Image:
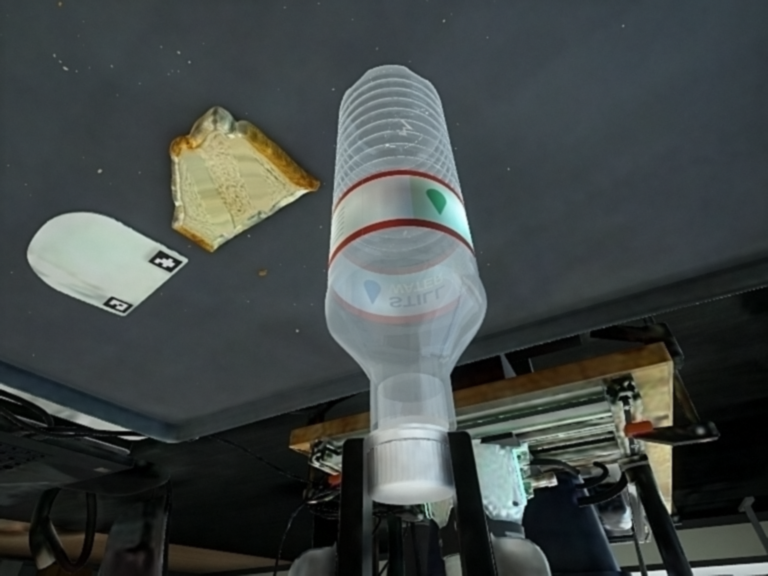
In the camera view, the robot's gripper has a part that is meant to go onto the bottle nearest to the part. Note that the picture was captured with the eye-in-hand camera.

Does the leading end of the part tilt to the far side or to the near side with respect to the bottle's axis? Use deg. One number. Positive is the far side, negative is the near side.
-1

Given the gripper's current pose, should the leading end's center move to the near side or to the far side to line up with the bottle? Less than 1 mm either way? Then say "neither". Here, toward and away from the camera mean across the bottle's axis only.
neither
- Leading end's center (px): (408, 437)
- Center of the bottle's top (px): (413, 429)
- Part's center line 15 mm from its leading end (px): (411, 490)
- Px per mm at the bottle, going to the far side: 1.2
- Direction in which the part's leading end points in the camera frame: [-0.03, -0.79, 0.61]
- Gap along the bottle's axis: 3 mm
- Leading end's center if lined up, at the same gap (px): (414, 437)
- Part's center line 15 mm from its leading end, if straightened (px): (411, 490)
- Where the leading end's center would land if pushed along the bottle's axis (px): (407, 429)
